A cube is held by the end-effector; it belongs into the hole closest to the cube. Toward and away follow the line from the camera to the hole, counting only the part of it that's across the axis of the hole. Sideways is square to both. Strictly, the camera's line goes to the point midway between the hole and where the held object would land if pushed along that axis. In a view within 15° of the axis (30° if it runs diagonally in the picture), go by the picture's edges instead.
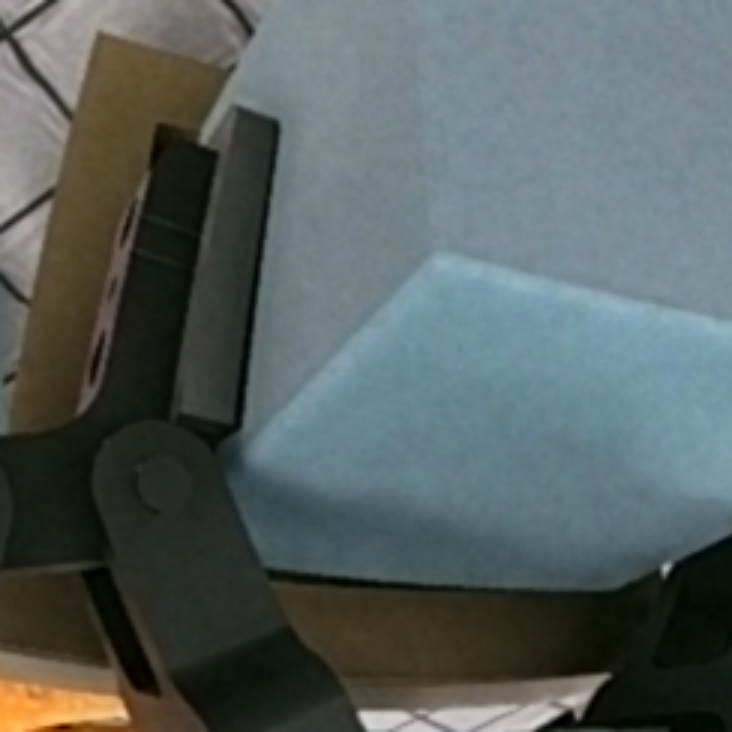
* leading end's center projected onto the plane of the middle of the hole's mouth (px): [379, 381]
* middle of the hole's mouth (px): [361, 358]
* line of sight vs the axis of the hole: 35°
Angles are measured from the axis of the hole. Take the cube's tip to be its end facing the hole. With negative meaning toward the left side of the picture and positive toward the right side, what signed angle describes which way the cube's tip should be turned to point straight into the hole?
+2°
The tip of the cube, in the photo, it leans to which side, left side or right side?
left
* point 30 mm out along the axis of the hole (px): [444, 263]
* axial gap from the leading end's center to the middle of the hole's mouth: 5.5 mm
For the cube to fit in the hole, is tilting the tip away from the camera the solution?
Yes
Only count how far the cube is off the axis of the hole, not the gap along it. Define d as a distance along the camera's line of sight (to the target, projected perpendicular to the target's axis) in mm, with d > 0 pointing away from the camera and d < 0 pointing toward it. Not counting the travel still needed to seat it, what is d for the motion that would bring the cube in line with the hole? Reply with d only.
1.1
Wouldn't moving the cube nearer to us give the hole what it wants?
No
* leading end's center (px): [392, 367]
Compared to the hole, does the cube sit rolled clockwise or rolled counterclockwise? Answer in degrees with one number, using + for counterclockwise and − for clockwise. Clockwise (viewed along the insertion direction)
-2
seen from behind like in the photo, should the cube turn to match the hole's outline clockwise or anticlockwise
anticlockwise
